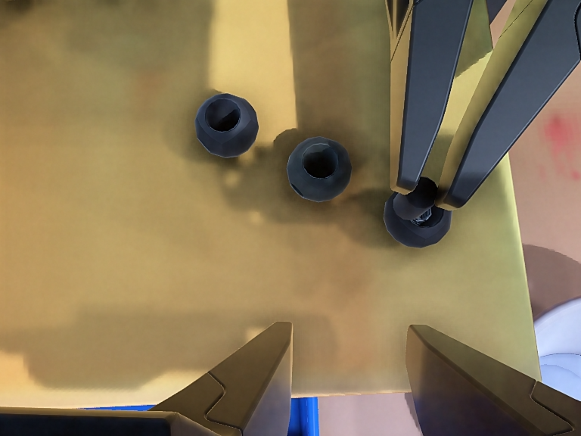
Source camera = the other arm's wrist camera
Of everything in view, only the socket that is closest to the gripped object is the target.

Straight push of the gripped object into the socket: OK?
Not yet. Move the gripped object 5 mm right. Then guide it straight in.
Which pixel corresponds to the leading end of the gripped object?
[407, 205]
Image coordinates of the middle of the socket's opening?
[424, 209]
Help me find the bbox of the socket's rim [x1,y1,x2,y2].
[406, 191, 442, 226]
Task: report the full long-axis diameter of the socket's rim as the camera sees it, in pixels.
36 px
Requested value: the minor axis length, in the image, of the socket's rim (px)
34 px
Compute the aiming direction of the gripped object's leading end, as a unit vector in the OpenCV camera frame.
[0.00, 0.22, 0.98]
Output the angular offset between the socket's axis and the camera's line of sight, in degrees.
19.6 degrees
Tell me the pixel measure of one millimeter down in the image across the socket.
3.8
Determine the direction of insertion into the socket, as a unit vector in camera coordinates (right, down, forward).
[0.01, 0.19, 0.98]
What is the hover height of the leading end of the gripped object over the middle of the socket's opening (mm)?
3 mm
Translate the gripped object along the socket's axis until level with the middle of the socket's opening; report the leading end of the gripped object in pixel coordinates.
[405, 207]
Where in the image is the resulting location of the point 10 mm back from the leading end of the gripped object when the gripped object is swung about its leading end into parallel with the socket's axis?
[418, 196]
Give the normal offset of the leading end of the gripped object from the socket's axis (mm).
5 mm
